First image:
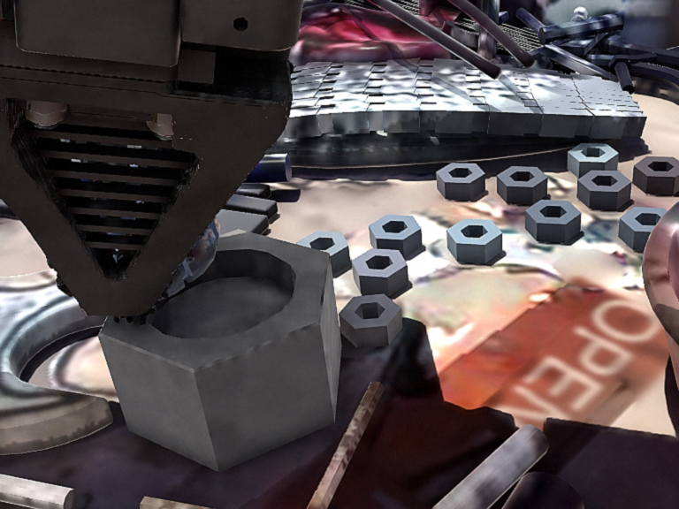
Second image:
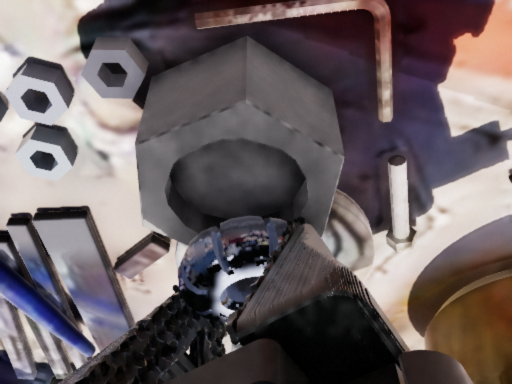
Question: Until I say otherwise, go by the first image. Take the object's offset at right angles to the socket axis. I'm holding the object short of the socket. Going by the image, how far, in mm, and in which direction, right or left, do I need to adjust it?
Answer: 14.5 mm, right

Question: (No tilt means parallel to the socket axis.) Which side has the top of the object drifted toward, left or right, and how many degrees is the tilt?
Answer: Left, 9.4°

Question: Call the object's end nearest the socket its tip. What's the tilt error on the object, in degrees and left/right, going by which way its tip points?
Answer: 9.4° right

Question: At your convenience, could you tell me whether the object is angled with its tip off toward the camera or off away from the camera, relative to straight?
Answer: Away

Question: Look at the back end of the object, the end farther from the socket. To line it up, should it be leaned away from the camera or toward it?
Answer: Away

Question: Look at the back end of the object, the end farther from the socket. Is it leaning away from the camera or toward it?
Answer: Toward it

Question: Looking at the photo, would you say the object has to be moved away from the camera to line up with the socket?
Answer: No

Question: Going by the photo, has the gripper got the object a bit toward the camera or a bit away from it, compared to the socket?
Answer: A bit away from the camera, 12.3 mm.

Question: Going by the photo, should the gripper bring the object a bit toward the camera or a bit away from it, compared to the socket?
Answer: A bit toward the camera, 12.3 mm.
